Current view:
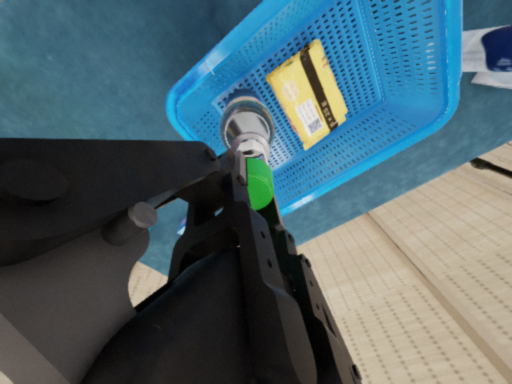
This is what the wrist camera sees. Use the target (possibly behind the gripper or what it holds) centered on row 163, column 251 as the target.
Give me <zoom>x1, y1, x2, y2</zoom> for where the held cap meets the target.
<zoom>200, 110, 300, 210</zoom>
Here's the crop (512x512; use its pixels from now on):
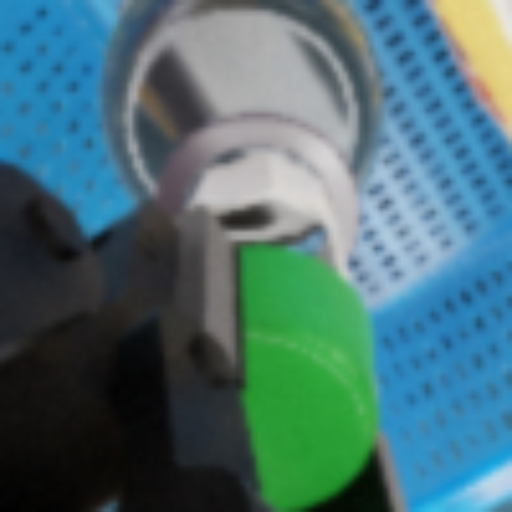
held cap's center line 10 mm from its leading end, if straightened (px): [266, 382]
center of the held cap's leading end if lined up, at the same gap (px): [270, 309]
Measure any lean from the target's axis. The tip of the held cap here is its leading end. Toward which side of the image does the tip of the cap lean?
Right
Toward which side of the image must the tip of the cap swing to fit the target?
Left
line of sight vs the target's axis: 25°
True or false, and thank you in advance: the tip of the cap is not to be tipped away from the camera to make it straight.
False
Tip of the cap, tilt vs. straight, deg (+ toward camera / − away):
4°
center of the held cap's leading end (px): [262, 344]
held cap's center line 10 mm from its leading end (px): [257, 387]
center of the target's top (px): [265, 271]
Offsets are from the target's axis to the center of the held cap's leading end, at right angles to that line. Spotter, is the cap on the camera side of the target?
No
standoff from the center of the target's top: 12.0 mm
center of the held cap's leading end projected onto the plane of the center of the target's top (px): [257, 304]
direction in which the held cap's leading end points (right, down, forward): [0.03, -0.62, 0.78]
